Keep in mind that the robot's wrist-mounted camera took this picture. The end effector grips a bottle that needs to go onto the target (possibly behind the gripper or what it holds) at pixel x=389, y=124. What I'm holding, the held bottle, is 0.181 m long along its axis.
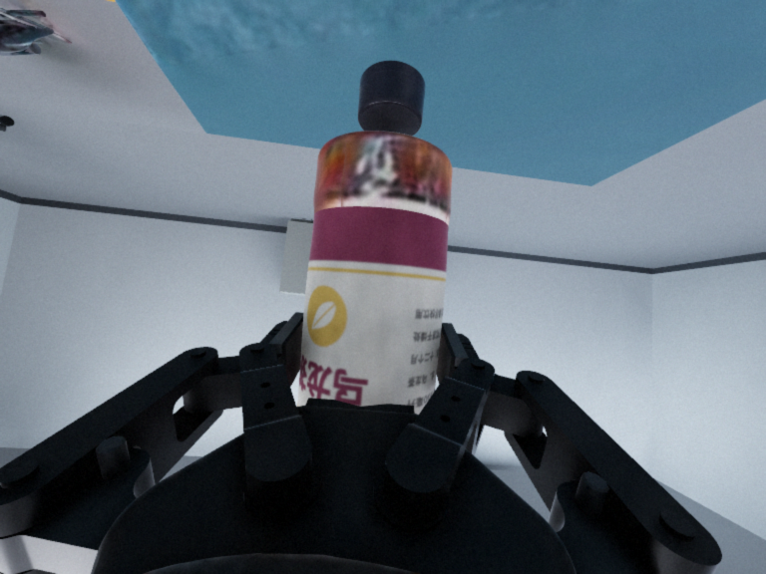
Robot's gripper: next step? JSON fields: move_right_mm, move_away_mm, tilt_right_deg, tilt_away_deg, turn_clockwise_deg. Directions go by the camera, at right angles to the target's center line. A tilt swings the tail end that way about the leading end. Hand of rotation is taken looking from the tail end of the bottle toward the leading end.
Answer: {"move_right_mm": 0.2, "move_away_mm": -4.1, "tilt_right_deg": -1, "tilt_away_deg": -6, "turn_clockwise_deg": 0}

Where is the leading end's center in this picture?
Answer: [385, 159]

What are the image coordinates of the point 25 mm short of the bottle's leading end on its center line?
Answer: [381, 211]

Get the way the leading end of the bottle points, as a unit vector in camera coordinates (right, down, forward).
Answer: [0.08, -1.00, -0.01]

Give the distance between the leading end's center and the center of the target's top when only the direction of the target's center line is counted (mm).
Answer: 15.2

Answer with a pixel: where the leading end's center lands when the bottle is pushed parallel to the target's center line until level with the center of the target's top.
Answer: [388, 129]

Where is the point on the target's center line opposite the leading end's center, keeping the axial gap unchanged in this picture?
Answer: [386, 154]

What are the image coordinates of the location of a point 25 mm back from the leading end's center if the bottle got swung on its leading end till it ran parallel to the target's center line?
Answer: [380, 209]
